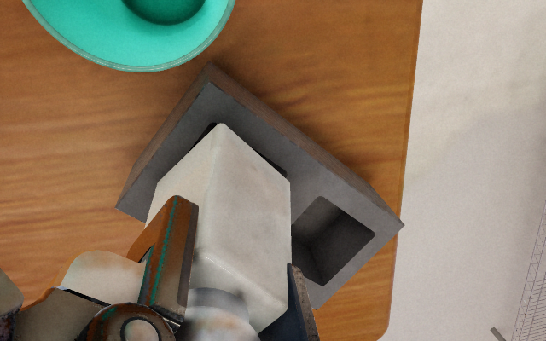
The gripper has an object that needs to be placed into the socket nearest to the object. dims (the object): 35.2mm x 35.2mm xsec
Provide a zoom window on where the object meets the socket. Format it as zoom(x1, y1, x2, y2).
zoom(70, 21, 390, 341)
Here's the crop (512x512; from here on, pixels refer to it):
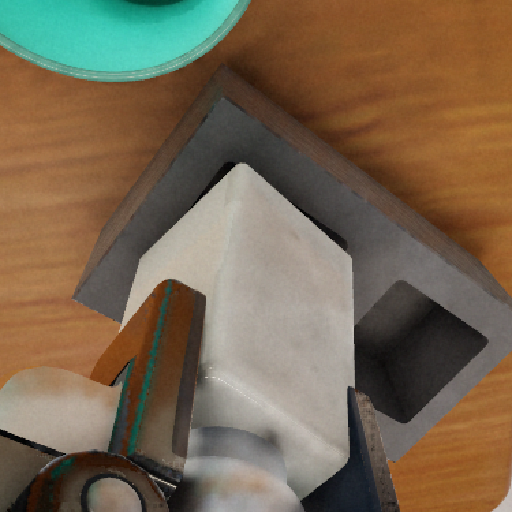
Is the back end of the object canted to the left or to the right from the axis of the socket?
Left
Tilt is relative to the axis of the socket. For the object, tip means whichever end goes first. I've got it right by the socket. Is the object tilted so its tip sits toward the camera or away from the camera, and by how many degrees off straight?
Tip toward the camera, 3.6°
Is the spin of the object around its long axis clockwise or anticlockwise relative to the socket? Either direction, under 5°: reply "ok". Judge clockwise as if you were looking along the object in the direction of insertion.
Clockwise
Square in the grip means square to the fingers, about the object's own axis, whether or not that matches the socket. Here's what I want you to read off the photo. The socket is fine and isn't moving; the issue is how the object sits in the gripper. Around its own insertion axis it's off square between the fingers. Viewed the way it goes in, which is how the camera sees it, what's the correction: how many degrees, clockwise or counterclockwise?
6.3 degrees counterclockwise
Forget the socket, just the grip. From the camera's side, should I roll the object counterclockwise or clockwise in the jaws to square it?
counterclockwise
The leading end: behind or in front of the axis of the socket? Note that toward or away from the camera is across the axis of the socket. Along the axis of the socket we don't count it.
In front
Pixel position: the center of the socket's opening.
(246,260)
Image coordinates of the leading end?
(247,259)
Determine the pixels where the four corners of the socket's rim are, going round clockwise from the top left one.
(228,158), (351,243), (261,346), (136,278)
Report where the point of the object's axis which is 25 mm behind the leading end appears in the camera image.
(238,329)
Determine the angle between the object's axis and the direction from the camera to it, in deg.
32.3°
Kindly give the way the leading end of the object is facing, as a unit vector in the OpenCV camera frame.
[-0.05, -0.50, 0.87]
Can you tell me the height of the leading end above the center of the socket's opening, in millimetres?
4 mm
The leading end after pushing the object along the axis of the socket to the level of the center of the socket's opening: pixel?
(246,251)
